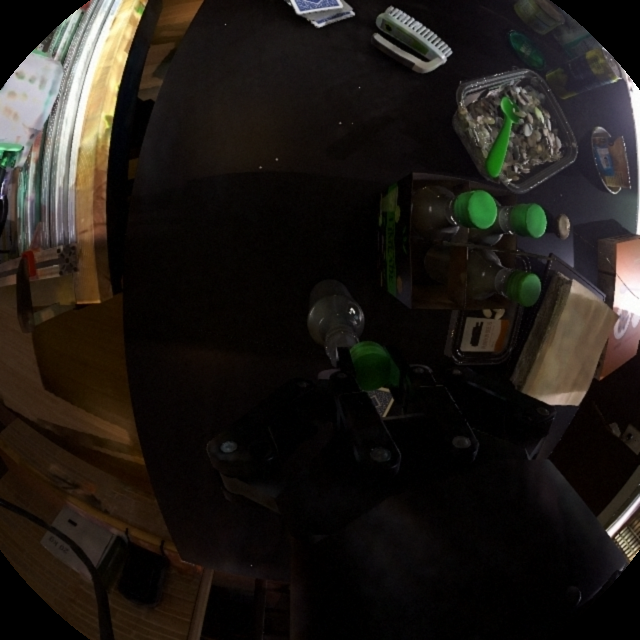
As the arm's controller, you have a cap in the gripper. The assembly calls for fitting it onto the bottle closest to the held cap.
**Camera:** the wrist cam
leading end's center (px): (366, 359)
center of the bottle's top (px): (345, 356)
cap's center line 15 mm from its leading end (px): (370, 370)
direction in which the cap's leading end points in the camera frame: [-0.02, -0.31, 0.95]
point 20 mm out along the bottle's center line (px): (348, 371)
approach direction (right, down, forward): [-0.03, -0.31, 0.95]
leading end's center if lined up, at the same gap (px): (346, 362)
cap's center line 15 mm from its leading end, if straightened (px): (370, 371)
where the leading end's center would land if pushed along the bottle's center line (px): (363, 354)
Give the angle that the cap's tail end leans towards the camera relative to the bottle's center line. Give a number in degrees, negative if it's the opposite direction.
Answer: 0
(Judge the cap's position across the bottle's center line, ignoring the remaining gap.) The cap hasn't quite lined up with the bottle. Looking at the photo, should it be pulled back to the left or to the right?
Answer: It should be pulled back to the left.
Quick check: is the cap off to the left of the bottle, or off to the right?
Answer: It's off to the right.
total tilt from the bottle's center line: 0°
